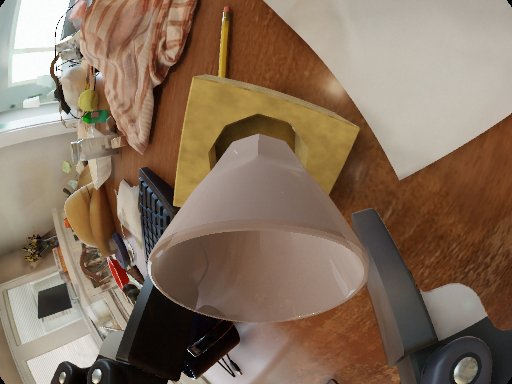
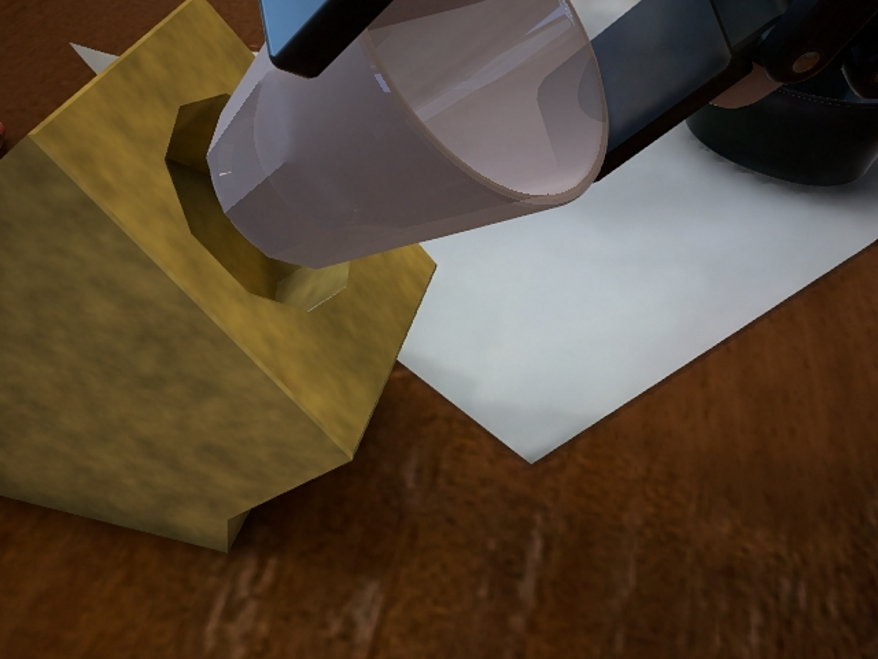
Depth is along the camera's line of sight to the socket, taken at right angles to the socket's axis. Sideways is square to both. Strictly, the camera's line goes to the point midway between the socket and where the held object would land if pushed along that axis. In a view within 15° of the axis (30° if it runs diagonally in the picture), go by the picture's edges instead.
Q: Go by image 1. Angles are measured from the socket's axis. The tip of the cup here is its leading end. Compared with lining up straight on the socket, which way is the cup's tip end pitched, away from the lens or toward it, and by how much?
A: Toward the lens, 7°

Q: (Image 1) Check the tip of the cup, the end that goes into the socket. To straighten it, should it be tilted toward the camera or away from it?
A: Away from it

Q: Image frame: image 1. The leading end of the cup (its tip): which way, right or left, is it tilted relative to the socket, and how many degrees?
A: Right, 6°

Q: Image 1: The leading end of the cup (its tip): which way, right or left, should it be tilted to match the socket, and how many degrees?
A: Left, 6°

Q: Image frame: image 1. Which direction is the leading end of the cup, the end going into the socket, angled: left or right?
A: right
